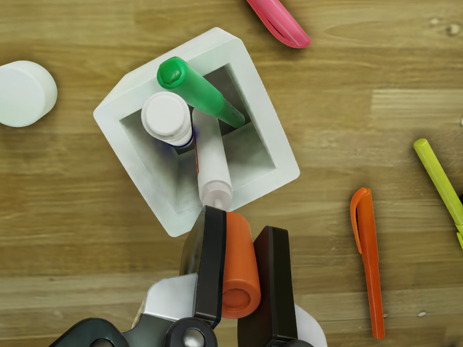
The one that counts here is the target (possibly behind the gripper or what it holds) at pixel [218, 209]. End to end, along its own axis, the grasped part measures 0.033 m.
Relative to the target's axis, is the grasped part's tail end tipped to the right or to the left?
Left

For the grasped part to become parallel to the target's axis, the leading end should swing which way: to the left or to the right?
Left

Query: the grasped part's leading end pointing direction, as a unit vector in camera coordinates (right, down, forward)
[-0.07, -0.46, 0.88]

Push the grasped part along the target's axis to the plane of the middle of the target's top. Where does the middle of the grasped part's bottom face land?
x=221, y=201

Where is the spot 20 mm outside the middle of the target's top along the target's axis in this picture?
x=222, y=234

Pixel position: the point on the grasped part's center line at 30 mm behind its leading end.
x=233, y=293

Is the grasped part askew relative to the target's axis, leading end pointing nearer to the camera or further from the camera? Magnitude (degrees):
Nearer, 6°

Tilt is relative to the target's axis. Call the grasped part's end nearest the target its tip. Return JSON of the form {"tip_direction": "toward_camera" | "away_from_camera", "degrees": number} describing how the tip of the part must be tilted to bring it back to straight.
{"tip_direction": "away_from_camera", "degrees": 6}

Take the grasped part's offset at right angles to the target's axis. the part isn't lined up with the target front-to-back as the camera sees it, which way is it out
forward, toward the camera

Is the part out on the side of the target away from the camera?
No
